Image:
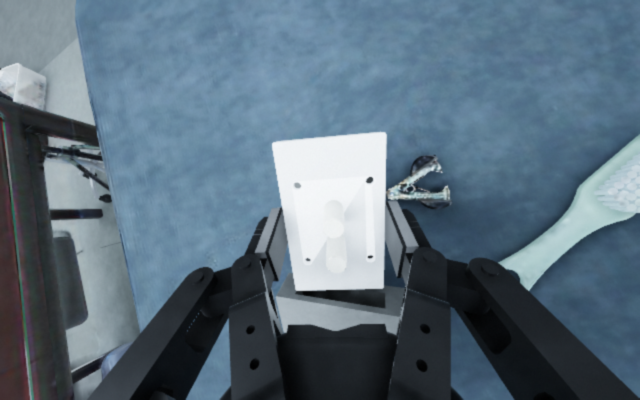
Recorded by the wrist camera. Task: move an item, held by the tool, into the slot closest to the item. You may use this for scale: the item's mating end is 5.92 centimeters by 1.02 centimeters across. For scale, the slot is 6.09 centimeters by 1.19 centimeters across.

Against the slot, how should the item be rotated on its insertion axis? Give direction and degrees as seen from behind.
Clockwise 12°
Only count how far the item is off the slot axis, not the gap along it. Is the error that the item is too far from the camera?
Yes
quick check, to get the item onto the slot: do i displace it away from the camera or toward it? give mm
toward the camera, 3.8 mm
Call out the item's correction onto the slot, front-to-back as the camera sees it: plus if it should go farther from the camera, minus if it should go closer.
-3.8 mm
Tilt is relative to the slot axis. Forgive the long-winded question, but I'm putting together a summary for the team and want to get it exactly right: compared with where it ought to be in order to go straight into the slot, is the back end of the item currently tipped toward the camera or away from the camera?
Away
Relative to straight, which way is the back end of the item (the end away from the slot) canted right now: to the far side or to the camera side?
Far side
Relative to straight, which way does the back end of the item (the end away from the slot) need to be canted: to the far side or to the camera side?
Camera side
